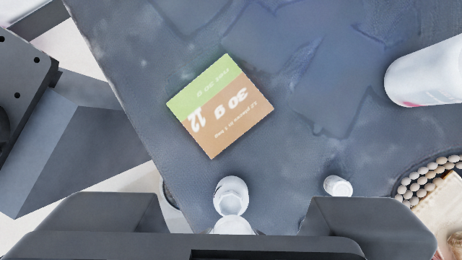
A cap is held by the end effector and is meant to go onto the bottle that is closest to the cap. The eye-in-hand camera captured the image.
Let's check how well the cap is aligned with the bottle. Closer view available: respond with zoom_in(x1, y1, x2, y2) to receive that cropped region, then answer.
zoom_in(190, 160, 290, 260)
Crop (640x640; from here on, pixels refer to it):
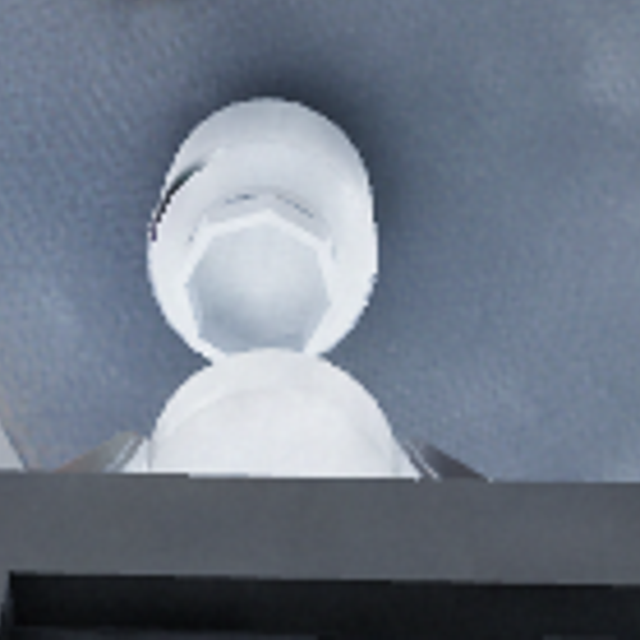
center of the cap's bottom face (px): (272, 473)
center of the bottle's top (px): (258, 294)
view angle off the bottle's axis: 20°
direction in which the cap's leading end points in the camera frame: [0.02, 0.01, 1.00]
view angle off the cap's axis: 24°
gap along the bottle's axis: 32.8 mm
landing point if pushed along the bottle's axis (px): (276, 347)
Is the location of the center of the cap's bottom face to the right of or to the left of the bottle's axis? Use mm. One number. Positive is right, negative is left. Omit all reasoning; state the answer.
2.8
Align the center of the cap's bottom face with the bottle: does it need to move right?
no
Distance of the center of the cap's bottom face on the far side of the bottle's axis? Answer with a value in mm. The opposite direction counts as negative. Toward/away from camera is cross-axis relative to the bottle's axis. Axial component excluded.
6.7
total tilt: 2°
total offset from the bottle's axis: 7.2 mm
